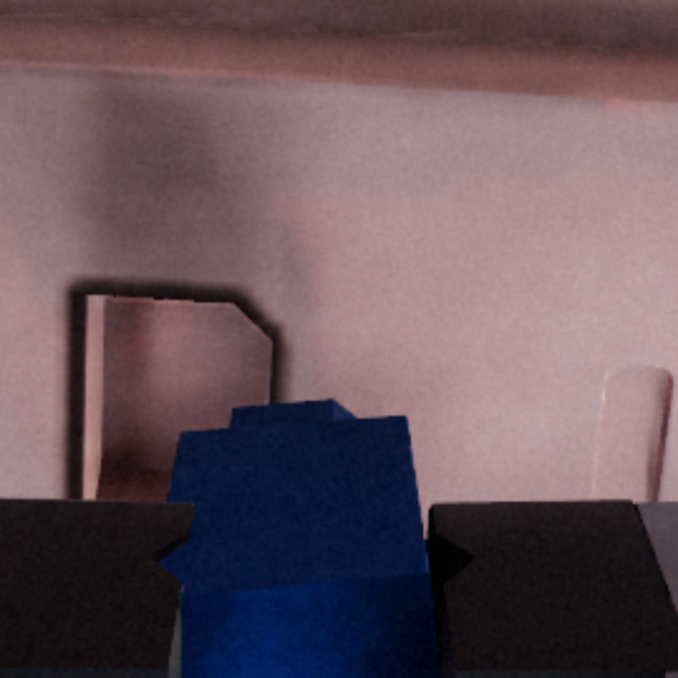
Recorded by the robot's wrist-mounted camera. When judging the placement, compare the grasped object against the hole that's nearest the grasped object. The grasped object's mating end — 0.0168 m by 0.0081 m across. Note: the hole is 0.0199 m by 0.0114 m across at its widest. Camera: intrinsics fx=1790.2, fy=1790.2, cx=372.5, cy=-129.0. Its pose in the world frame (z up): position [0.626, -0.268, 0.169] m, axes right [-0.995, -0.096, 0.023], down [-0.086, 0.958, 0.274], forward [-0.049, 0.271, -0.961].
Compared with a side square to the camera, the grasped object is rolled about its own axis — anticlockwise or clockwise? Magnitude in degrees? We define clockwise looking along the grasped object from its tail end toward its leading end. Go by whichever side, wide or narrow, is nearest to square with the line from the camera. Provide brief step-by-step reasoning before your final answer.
Across its leading end, its midline runs from [244, 547] to [382, 535]
Square to the camera, that would run from [244, 541] to [383, 541]
So it's rolled about 6° anticlockwise
Answer: Anticlockwise, 6 deg

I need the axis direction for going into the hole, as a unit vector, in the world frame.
[0.00, 0.00, -1.00]

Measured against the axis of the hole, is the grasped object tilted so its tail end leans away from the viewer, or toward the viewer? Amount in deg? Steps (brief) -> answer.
Leading end at [313, 541]
10 mm back along its center line: [312, 633]
If it were straight, that would be at [311, 664]
The difference has a component of 28.9 px toward the viewer
At about 16.41 px/mm, that's 28.9 / 16.41 = 1.8 mm
Its tail end leans asin(1.8 / 10) = 10° that way, so its leading end points away from the viewer
Answer: Toward, 10 deg

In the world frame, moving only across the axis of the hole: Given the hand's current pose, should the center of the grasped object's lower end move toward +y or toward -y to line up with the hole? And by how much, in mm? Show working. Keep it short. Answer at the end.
Move to the right ≈ -8.6 mm, along [-1.00, -0.01, 0.00]
Move away from the viewer ≈ 0.5 mm, along [-0.01, 1.00, 0.00]
y: -8.6 × -0.01 + 0.5 × 1.0 = 0.6 mm
Answer: +y, 0.6 mm

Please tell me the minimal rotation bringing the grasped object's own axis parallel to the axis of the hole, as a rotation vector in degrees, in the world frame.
[-10, -1, 0]

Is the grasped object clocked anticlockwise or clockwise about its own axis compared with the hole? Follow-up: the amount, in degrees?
Anticlockwise, 8 deg

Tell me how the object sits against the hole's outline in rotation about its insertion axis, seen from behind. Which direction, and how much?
Counterclockwise, 8 degrees

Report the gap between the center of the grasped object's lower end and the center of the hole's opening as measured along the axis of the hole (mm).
9.3 mm

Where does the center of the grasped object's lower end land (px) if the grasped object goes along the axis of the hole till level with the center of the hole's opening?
[314, 446]
